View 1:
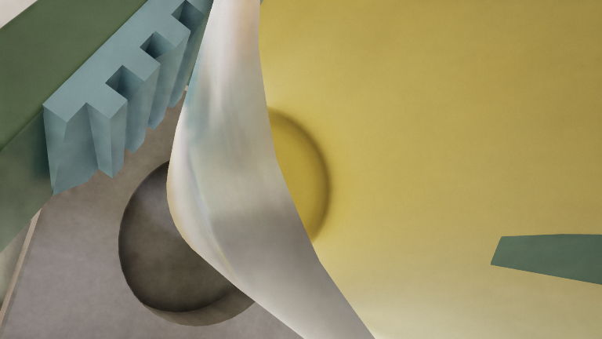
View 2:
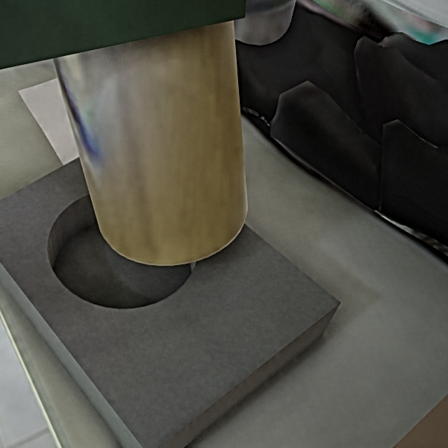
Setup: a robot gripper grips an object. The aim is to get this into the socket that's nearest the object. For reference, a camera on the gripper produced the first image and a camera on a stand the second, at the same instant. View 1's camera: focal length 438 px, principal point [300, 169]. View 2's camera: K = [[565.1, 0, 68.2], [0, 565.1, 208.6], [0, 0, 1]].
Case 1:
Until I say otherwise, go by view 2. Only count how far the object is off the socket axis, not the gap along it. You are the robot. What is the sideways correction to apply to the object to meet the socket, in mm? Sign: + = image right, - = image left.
-19.2 mm

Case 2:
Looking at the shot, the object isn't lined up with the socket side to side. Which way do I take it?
Left

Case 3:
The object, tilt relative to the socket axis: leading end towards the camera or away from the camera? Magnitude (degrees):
10.1 degrees towards

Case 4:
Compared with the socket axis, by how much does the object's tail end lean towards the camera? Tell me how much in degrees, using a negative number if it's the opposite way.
-10.1

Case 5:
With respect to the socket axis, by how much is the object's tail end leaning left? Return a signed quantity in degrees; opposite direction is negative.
10.7

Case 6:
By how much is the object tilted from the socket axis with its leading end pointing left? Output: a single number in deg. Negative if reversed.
-10.7

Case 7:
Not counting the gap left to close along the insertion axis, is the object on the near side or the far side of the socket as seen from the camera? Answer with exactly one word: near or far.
far

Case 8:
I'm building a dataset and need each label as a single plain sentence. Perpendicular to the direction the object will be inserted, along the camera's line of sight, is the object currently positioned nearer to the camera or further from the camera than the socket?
It is positioned further from the camera.
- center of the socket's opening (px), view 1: [210, 237]
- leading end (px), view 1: [252, 187]
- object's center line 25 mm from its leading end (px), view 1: [272, 181]
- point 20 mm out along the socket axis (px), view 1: [235, 242]
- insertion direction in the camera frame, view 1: [-0.56, 0.05, 0.83]
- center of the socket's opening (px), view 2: [121, 243]
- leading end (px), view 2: [171, 217]
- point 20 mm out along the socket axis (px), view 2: [121, 210]
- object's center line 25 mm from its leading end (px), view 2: [163, 165]
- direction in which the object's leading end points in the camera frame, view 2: [0.23, 0.77, 0.60]
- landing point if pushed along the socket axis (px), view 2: [170, 230]
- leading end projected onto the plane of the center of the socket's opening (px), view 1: [242, 187]

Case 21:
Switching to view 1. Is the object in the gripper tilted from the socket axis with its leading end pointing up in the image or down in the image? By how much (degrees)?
1.3 degrees down

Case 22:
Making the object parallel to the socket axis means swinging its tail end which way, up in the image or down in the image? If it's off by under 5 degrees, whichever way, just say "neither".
neither
